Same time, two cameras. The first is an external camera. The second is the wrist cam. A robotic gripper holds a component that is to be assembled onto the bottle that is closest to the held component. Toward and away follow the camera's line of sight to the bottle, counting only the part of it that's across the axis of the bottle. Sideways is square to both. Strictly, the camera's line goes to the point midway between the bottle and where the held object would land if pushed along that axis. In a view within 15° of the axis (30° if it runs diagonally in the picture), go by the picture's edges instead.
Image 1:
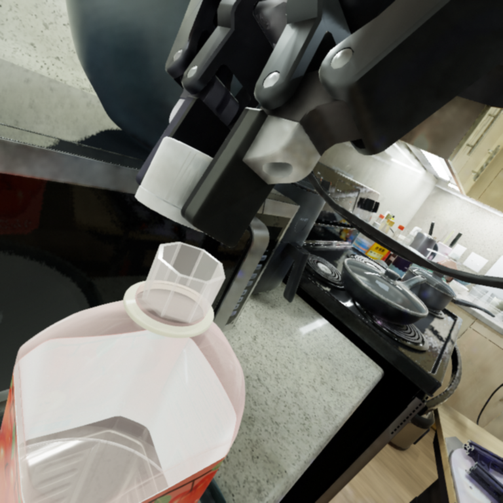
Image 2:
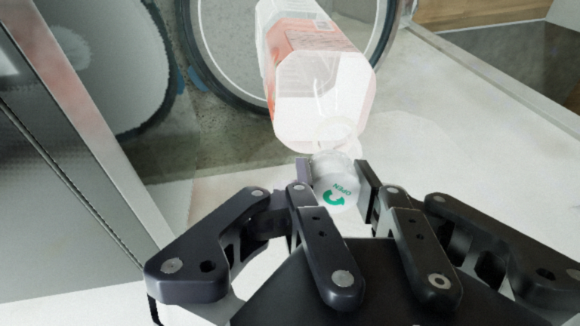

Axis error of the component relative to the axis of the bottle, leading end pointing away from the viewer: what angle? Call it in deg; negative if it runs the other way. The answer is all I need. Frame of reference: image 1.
-12

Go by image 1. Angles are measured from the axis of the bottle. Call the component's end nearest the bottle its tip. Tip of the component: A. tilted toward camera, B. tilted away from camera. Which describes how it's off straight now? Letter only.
A

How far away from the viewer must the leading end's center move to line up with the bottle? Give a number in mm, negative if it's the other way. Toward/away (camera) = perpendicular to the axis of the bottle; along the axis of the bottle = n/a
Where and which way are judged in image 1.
-8.3

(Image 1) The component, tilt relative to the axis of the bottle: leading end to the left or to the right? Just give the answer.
left

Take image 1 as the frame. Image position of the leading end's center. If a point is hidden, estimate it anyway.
[179, 218]

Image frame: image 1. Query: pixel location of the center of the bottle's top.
[192, 261]

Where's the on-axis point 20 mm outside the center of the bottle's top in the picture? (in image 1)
[215, 210]

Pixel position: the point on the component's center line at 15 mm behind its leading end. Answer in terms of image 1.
[197, 179]

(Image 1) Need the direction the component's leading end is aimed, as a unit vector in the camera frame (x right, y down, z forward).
[-0.46, 0.88, 0.16]

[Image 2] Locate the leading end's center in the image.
[327, 171]

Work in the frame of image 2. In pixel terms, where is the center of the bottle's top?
[344, 156]

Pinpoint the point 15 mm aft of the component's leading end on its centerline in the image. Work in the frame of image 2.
[331, 185]

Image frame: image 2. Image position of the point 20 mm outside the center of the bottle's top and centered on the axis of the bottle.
[353, 177]

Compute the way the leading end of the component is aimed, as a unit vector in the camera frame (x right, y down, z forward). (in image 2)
[-0.01, -0.53, 0.85]

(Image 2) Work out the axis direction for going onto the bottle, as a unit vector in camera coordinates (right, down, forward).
[-0.14, -0.65, 0.74]

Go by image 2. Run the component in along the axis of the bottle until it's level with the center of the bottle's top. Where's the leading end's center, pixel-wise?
[324, 161]

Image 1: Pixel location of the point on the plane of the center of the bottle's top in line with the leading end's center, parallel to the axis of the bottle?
[170, 240]

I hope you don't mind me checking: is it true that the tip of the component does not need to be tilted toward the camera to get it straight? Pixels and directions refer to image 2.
No

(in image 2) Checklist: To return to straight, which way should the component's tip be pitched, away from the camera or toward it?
The tip should be pitched 11° toward the camera.
